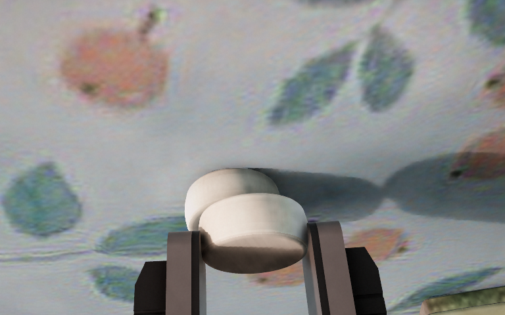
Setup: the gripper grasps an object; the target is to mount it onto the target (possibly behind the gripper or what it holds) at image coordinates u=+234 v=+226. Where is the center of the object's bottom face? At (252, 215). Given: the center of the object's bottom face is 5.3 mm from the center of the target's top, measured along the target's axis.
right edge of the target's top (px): (282, 222)
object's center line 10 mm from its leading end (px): (255, 256)
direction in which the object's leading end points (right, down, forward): [-0.07, -0.86, 0.51]
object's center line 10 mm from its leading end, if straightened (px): (255, 253)
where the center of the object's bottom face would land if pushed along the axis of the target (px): (250, 195)
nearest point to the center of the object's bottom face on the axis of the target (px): (236, 244)

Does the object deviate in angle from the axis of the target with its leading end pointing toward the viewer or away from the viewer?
toward

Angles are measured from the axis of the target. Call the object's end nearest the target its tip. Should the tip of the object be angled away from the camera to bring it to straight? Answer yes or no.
yes

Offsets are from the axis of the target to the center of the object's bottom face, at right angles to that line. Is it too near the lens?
Yes

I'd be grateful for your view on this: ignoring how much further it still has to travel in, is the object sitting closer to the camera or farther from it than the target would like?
closer

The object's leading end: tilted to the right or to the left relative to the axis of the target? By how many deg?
1° right

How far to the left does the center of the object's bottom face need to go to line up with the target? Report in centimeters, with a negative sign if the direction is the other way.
0.43

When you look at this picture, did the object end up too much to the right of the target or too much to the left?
right
